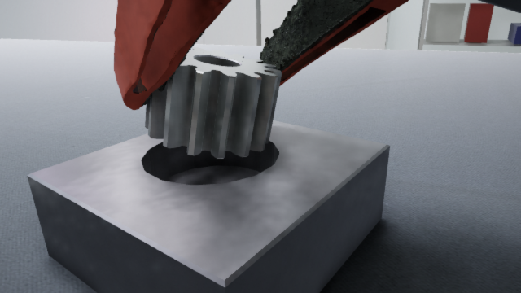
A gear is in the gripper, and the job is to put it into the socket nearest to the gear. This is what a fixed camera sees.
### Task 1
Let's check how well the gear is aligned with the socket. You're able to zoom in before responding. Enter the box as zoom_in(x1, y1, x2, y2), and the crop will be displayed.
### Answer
zoom_in(100, 23, 370, 293)
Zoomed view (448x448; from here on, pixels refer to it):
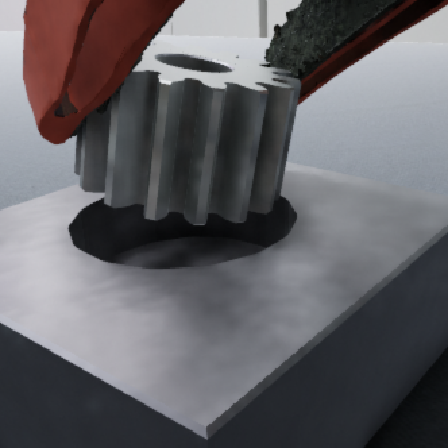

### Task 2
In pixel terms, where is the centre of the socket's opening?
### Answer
x=184, y=216

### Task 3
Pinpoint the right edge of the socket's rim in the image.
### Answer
x=295, y=208

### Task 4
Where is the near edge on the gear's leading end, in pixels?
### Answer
x=181, y=225

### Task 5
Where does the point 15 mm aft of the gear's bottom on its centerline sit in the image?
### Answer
x=188, y=113

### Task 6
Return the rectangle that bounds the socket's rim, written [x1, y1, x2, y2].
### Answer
[69, 179, 295, 268]

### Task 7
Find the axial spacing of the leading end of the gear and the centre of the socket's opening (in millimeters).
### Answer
5.9

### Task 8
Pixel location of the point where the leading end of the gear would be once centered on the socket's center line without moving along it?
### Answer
x=182, y=190

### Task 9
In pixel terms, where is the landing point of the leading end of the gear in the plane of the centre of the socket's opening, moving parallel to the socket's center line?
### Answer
x=181, y=208

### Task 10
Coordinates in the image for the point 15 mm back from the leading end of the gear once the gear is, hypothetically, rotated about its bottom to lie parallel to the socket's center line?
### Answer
x=174, y=112

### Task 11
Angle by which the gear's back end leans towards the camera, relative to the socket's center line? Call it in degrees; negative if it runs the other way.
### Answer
2

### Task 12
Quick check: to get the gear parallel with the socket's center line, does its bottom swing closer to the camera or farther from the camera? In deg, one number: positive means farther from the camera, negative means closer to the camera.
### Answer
-2

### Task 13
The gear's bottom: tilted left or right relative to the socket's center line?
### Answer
Left

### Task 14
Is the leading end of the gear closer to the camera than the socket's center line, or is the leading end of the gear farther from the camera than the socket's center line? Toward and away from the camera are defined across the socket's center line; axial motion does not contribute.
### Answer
Farther

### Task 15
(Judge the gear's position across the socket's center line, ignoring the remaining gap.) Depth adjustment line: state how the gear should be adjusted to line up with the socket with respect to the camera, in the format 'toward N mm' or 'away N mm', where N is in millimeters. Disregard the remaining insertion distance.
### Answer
toward 4.9 mm
